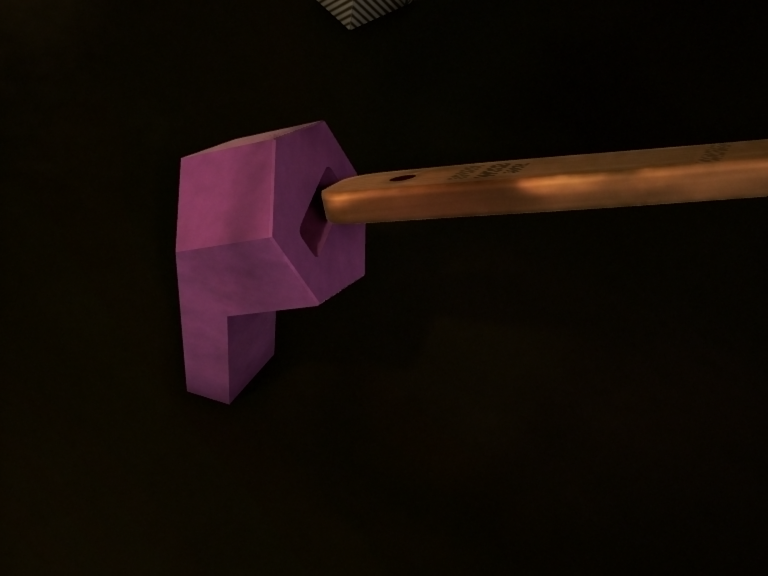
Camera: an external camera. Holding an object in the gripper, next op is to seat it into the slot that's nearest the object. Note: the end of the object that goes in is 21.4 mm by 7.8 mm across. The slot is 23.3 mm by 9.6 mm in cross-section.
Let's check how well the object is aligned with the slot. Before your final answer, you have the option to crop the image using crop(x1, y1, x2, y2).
crop(230, 0, 670, 440)
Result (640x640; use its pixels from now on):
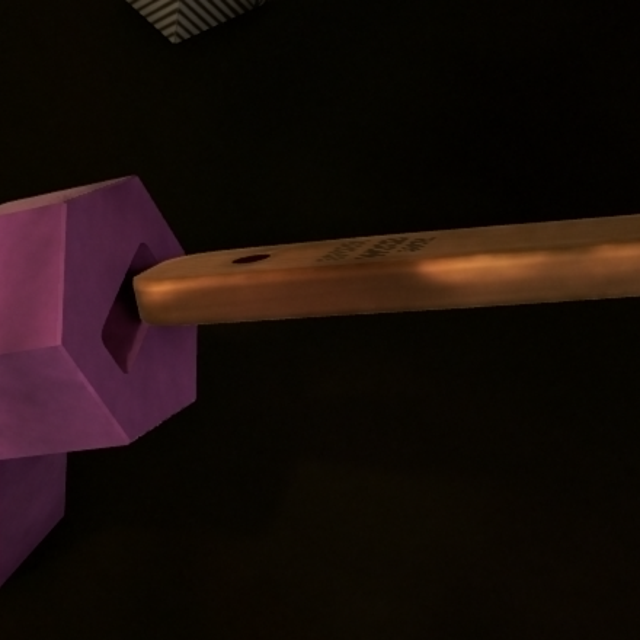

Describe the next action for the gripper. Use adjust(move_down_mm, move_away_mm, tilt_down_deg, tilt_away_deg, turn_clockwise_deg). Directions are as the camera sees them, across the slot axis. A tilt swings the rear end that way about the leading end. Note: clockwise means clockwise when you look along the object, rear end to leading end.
adjust(2.0, -2.1, -3, -2, -29)
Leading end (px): [145, 291]
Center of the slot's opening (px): [134, 306]
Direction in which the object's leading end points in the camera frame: [-0.89, 0.05, 0.45]
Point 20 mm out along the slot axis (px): [241, 288]
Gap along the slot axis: 1 mm
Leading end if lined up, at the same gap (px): [141, 305]
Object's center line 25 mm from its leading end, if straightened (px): [281, 268]
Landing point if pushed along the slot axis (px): [139, 293]
